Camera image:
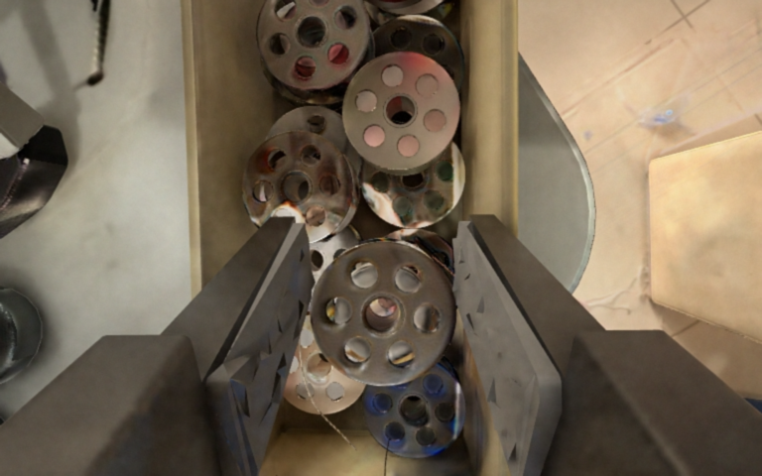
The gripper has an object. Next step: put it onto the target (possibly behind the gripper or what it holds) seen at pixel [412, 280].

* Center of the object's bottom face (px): (383, 301)
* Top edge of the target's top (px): (412, 227)
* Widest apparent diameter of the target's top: 106 px
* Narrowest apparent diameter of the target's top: 103 px
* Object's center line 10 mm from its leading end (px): (383, 313)
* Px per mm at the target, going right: 4.0
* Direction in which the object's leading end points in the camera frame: [0.02, -0.06, 1.00]
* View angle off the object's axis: 13°

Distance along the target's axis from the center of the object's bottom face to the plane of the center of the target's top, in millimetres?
Hard to tell from nearly end-on: probably 14 to 25 mm. A side view would settle it.
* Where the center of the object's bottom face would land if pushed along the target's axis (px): (389, 288)
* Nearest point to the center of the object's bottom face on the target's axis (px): (412, 292)
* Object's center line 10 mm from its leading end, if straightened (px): (379, 311)

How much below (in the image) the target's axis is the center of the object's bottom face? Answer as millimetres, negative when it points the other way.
1.9

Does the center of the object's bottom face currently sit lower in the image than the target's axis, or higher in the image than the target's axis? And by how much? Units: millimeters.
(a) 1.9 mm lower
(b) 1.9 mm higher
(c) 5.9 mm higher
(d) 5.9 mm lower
a

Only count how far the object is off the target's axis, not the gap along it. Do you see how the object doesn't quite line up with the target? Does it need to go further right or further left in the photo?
It needs to go further right.

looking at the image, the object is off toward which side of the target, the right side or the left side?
the left side

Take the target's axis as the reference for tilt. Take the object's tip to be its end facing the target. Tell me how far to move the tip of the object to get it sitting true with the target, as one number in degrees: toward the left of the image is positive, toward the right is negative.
-4°

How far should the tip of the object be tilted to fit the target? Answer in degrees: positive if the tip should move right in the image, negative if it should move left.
+4°
